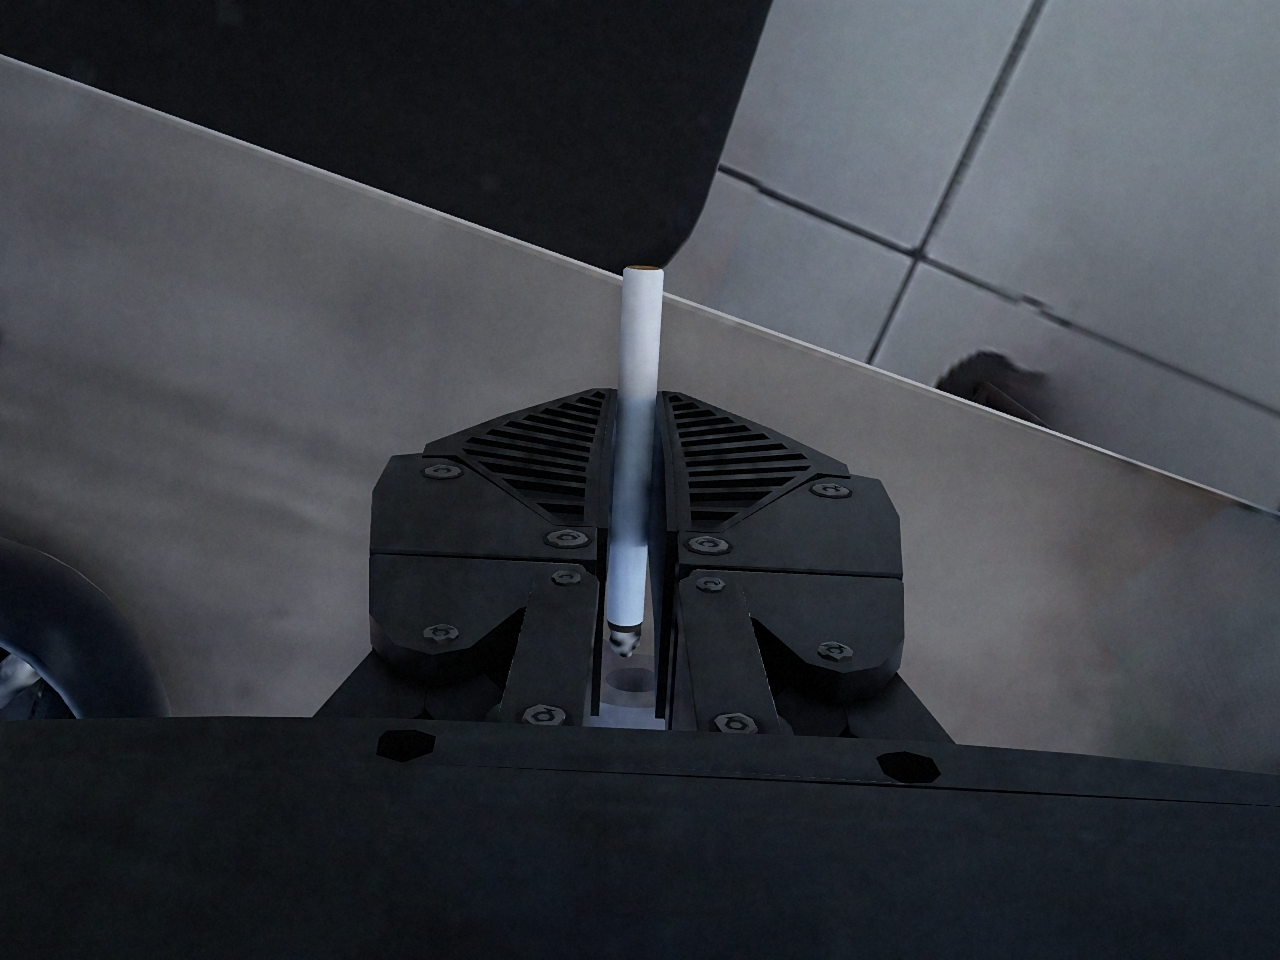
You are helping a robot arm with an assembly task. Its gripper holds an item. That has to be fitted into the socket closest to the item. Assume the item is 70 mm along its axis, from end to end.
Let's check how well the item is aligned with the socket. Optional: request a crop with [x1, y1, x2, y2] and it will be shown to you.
[520, 460, 780, 720]
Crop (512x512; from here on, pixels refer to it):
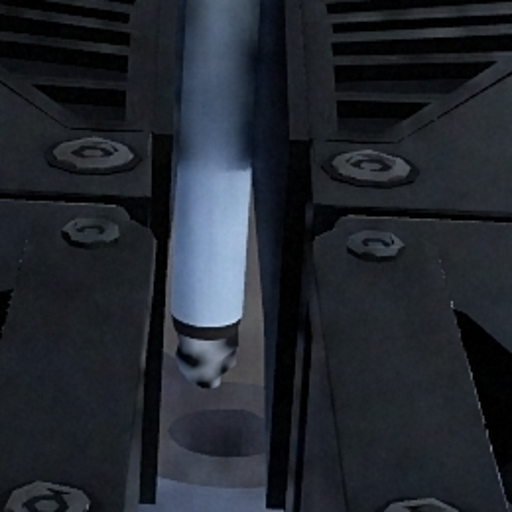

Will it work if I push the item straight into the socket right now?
Not yet. Tilt the item's tail end 4° away from the camera, pivoting on its leading end. Move the item 2.4 mm right and 4.4 mm toward the camera. Then guide it straight in.

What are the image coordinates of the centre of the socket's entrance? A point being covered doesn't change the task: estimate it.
x=225, y=431

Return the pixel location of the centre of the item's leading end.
x=202, y=383

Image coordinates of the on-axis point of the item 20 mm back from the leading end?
x=213, y=183

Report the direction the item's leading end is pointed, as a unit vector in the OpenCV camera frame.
[-0.05, 0.95, 0.31]

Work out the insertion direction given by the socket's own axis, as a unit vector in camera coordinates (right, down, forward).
[-0.05, 0.97, 0.24]

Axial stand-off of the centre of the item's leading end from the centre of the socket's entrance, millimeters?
2.7 mm

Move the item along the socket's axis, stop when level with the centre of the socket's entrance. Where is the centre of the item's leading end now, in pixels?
x=201, y=410
